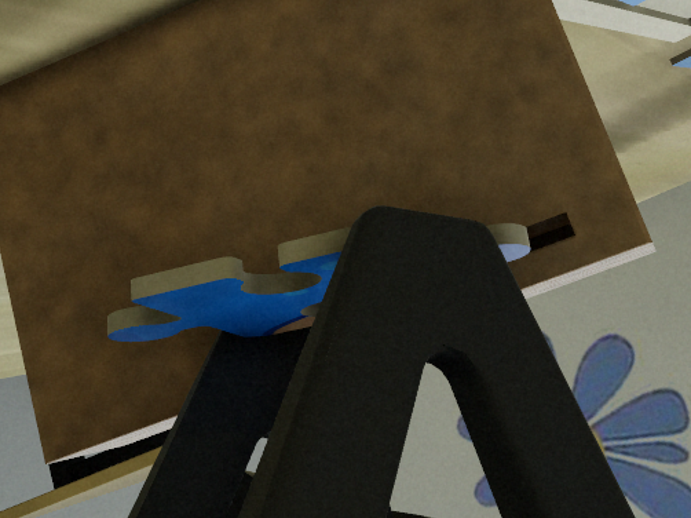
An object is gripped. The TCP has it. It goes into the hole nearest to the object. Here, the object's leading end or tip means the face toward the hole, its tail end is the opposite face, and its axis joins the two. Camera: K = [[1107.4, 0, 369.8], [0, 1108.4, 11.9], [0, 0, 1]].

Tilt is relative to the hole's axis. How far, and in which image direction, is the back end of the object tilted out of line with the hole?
5.5° to the left
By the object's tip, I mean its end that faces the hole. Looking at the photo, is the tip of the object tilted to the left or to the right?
To the right.
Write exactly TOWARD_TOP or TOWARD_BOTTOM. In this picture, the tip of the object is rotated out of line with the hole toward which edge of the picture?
TOWARD_BOTTOM
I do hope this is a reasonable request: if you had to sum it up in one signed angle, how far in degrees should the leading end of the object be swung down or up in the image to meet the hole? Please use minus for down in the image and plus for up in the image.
+8.7°
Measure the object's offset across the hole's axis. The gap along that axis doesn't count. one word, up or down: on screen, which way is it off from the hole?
down
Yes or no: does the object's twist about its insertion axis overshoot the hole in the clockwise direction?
Yes
